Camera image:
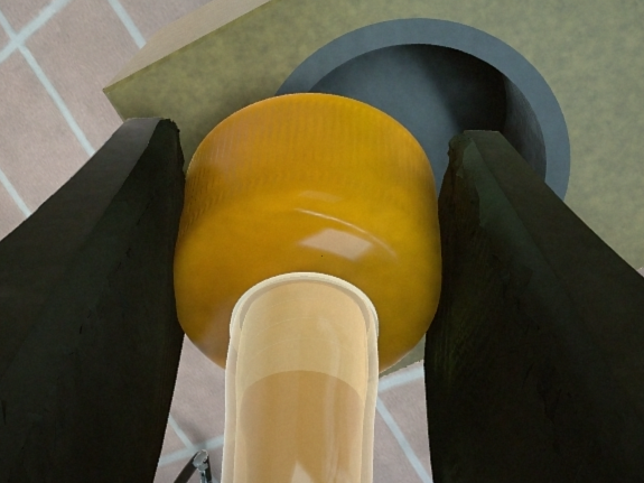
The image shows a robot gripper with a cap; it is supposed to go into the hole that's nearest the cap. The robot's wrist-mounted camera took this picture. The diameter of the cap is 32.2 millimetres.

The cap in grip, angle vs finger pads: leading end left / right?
Right
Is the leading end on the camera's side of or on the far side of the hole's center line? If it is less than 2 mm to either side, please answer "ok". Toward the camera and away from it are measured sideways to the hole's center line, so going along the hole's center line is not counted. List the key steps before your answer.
Leading end at (310, 196), hole at (411, 176)
Gap along the axis ≈ 6.5 mm
Pushed straight in, it lands at (312, 176)
Its miss has a component of 8.6 px towards the camera
Scale that way ≈ 6.65 px/mm
Offset = 8.6 / 6.65 = 1.3 mm
=> ok
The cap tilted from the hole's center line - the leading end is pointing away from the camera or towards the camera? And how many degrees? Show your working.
If it were straight, the cap would be seen about 25° from end-on
It's seen about 37° from end-on
Its tail end leans 37 - 25 = 12° away from the camera, so its leading end points towards the camera
=> 12° towards
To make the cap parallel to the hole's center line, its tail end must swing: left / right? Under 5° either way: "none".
none
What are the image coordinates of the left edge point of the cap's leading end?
(189, 204)
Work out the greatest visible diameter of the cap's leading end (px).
247
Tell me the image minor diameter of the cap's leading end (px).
198
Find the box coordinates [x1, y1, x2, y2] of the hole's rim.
[276, 43, 545, 291]
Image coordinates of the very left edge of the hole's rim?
(277, 187)
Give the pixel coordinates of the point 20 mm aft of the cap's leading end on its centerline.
(304, 307)
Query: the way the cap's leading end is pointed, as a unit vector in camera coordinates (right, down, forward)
[0.01, -0.58, 0.82]
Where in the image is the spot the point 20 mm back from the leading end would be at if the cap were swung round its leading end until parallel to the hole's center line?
(305, 275)
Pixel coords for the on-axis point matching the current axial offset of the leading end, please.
(415, 196)
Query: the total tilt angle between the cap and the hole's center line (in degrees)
12
